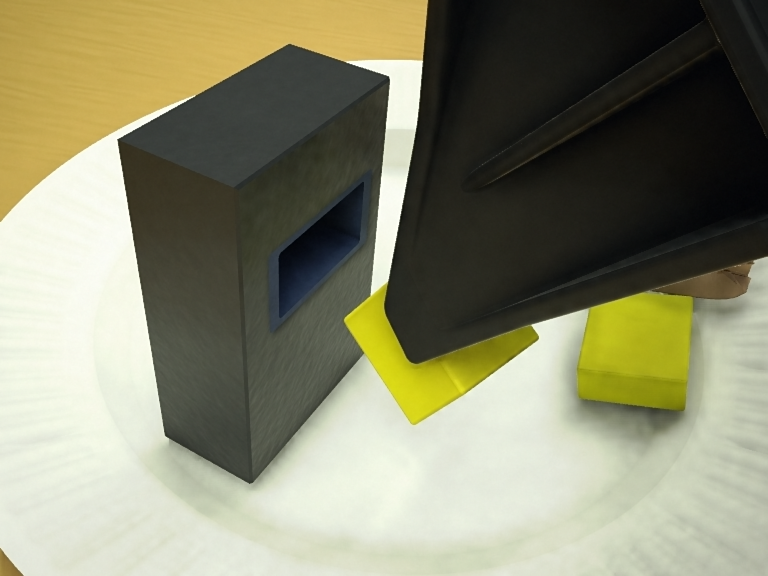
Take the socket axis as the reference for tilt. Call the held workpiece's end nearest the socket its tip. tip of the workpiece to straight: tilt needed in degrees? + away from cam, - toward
+10°

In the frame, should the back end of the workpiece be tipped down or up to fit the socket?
up

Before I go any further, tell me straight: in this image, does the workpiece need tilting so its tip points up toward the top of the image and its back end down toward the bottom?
No

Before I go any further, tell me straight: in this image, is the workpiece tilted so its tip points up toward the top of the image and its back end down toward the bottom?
Yes

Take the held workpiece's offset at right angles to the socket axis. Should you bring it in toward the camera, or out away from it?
In toward the camera

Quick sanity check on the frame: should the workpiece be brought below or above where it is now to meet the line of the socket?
Below

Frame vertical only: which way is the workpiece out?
Toward the top

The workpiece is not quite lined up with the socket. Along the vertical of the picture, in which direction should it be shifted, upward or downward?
Downward
